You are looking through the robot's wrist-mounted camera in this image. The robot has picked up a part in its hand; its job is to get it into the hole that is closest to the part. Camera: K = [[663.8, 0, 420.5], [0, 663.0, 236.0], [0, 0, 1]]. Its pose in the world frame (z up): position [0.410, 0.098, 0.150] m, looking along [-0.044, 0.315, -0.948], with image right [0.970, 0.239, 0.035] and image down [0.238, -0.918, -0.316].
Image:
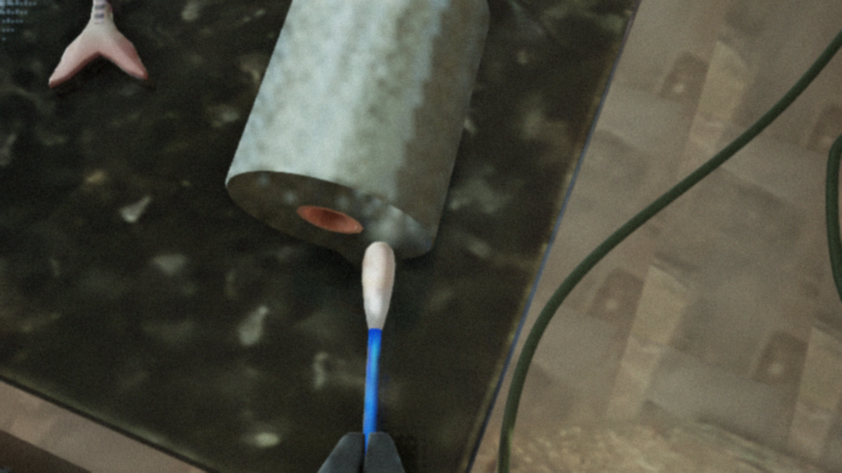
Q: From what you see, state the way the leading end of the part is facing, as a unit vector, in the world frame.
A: [-0.21, 0.97, -0.09]

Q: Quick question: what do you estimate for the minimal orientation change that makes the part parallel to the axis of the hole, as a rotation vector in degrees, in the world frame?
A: [5, 0, -12]

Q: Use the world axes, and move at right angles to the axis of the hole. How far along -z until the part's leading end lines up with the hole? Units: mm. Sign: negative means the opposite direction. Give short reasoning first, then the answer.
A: Move right ≈ -9.9 mm, along [0.99, 0.00, -0.15]
Move to the far side ≈ -2.4 mm, along [-0.15, 0.00, -0.99]
z: -9.9 × -0.15 + -2.4 × -0.99 = 3.9 mm
Answer: -3.9

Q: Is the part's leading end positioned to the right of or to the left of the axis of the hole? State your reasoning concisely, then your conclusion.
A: Leading end at [380, 242], hole at [329, 220]
Gap along the axis ≈ 0.7 mm
Pushed straight in, it lands at [381, 239]
Its miss has a component of 54.5 px right
Scale that way ≈ 5.51 px/mm
Offset = 54.5 / 5.51 = 9.9 mm
Answer: right

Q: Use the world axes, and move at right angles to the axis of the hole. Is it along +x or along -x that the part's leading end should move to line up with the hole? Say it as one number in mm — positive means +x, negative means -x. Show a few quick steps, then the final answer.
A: Move right ≈ -9.9 mm, along [0.99, 0.00, -0.15]
Move to the far side ≈ -2.4 mm, along [-0.15, 0.00, -0.99]
x: -9.9 × 0.99 + -2.4 × -0.15 = -9.4 mm
Answer: -9.4

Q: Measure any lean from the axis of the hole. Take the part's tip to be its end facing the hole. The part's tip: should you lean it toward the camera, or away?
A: toward

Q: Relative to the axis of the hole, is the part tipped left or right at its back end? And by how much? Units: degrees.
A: right, 11°

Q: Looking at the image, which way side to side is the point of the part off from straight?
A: Left

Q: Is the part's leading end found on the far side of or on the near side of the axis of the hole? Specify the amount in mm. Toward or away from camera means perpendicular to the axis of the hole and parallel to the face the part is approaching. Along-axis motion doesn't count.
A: far side, 2.4 mm

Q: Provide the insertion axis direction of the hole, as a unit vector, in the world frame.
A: [0.00, 1.00, 0.00]
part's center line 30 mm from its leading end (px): [371, 408]
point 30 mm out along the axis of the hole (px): [278, 384]
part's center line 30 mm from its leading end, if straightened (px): [334, 405]
